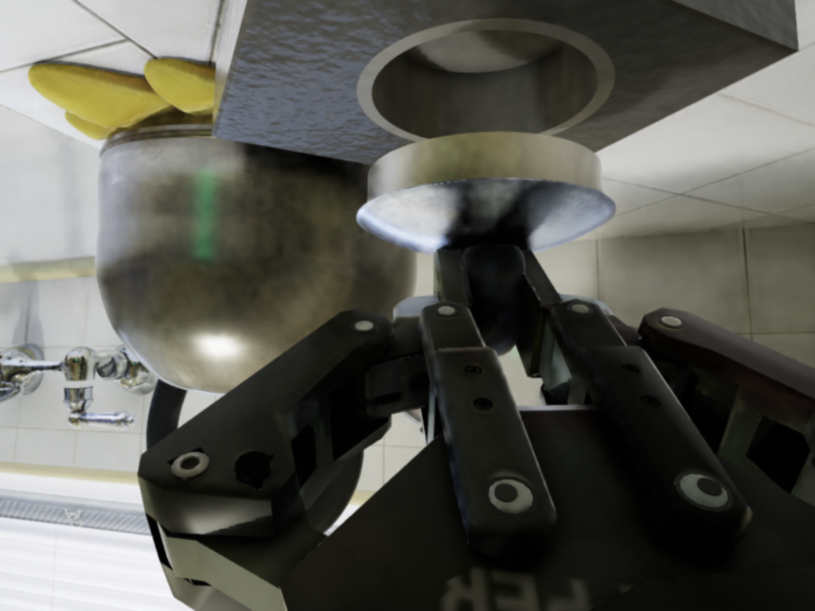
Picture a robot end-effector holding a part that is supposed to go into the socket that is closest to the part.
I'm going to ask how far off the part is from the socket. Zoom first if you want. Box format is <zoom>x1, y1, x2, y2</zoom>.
<zoom>310, 0, 800, 490</zoom>
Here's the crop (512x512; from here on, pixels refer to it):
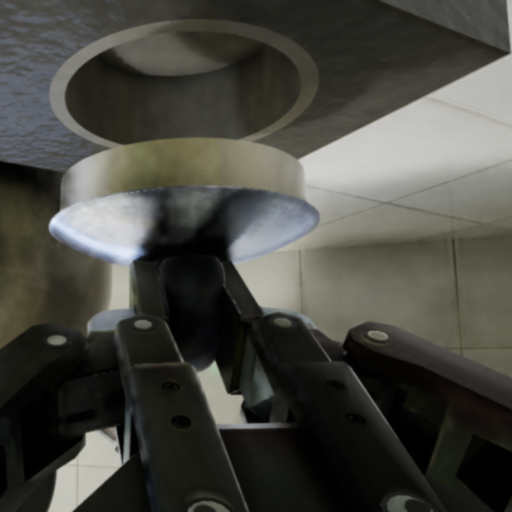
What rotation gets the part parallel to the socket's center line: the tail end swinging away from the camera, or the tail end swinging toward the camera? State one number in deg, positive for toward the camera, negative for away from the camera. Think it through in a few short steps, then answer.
If it were straight, the part would be seen about 70° from end-on
It's seen about 71° from end-on
Its tail end leans 71 - 70 = 1° away from the camera, so its leading end points toward the camera
=> 1
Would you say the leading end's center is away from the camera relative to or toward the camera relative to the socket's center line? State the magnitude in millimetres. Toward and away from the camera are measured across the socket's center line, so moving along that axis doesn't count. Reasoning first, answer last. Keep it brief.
Leading end at (179, 187), socket at (180, 102)
Gap along the axis ≈ 36.6 mm
Pushed straight in, it lands at (178, 67)
Its miss has a component of 34.4 px toward the camera
Scale that way ≈ 1.67 px/mm
Offset = 34.4 / 1.67 = 20.6 mm
=> toward, 20.6 mm
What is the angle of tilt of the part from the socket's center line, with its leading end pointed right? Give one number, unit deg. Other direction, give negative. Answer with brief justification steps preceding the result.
Leading end at (179, 187)
30 mm back along its center line: (180, 290)
If it were straight, that would be at (180, 290)
The difference has a component of 0.7 px right
At about 3.59 px/mm, that's 0.7 / 3.59 = 0.2 mm
Its tail end leans asin(0.2 / 30) = 0° that way
=> 0
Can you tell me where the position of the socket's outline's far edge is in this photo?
(180, 149)
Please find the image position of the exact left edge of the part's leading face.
(62, 191)
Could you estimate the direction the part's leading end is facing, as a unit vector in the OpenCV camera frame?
[0.00, -0.99, 0.11]
